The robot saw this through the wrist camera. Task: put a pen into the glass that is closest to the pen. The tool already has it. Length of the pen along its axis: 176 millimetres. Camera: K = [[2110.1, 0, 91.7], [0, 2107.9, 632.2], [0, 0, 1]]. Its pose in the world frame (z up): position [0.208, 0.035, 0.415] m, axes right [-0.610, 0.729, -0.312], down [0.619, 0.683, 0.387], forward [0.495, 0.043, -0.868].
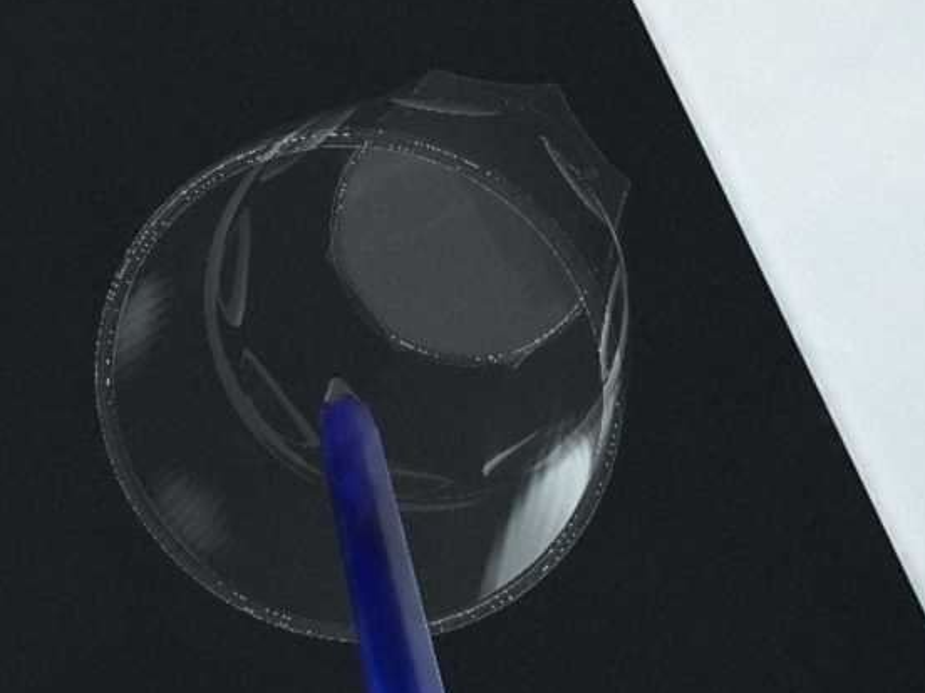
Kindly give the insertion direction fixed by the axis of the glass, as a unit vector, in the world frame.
[0.00, 0.00, -1.00]

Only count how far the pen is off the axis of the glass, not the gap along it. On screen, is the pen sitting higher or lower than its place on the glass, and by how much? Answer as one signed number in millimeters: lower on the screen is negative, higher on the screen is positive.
+4.9 mm

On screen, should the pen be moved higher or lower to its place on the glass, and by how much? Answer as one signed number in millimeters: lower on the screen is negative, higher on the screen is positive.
-4.9 mm

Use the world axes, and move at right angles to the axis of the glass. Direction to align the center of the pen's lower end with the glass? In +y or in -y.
+y

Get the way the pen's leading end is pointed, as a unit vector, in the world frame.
[0.11, -0.29, -0.95]

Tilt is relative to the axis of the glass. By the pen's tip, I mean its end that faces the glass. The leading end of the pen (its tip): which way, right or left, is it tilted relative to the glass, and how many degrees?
Left, 17°

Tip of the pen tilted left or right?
Left

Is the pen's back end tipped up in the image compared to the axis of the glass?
No

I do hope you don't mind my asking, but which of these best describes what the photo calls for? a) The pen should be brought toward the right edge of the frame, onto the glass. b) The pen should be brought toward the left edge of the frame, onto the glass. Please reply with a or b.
a

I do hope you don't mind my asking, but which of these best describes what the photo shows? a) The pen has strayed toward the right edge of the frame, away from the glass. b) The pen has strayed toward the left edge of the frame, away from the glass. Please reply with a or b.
b

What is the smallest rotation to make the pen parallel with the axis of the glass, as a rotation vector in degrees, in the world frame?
[17, 7, 0]
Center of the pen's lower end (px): (334, 373)
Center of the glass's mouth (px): (347, 398)
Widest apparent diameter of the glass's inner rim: 501 px
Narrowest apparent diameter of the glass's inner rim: 472 px
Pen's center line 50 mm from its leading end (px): (369, 531)
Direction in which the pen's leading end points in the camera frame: [0.01, -0.50, 0.87]
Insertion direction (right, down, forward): [0.31, -0.39, 0.87]
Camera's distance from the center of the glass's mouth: 31.2 cm
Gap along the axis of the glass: 4.2 mm
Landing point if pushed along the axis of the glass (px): (340, 365)
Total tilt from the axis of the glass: 18°
